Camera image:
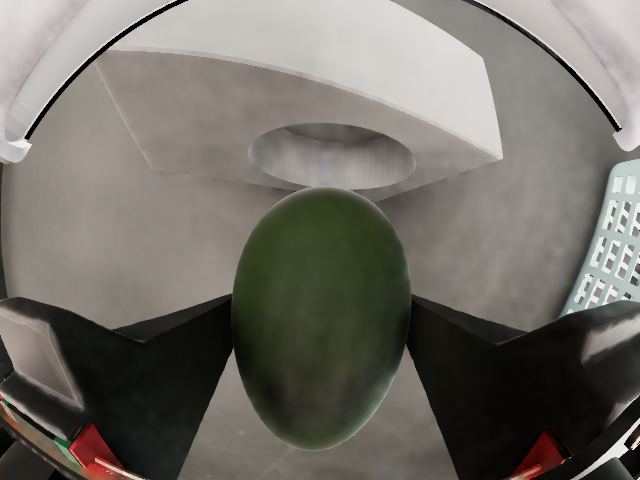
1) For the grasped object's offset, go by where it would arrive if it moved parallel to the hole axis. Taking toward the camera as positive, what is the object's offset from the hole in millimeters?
-5.7 mm
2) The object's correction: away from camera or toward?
Toward the camera.
